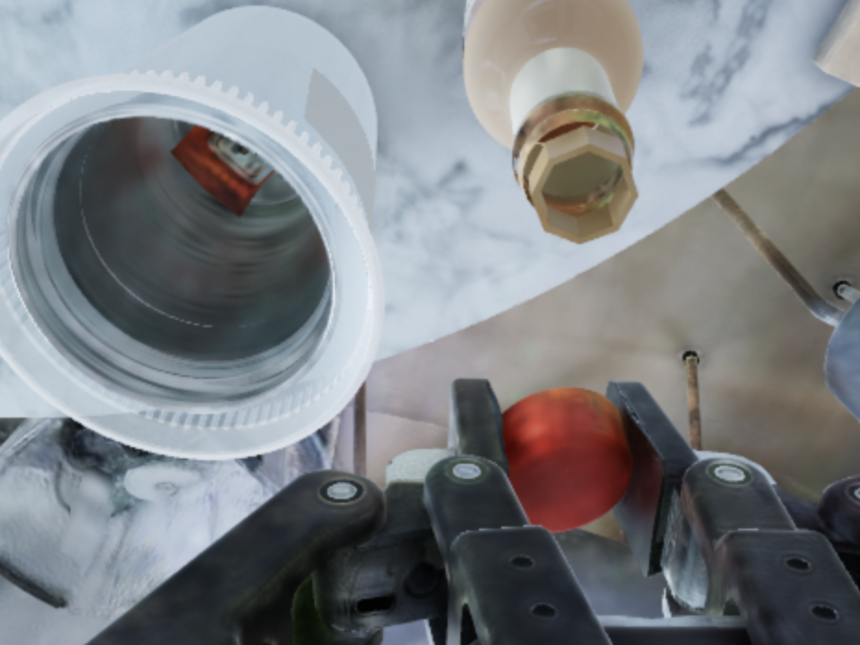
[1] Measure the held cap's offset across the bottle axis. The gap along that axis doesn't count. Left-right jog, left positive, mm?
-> -13.2 mm
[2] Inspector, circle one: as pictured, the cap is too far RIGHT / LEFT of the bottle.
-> Left
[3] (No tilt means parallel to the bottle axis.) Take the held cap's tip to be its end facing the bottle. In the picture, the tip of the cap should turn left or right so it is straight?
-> right
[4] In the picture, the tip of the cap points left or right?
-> left
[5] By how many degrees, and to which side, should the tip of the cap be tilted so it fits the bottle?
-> 6° to the right
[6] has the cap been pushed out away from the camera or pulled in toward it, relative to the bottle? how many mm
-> pushed out away from the camera, 29.1 mm
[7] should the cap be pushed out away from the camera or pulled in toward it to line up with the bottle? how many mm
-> pulled in toward the camera, 29.1 mm
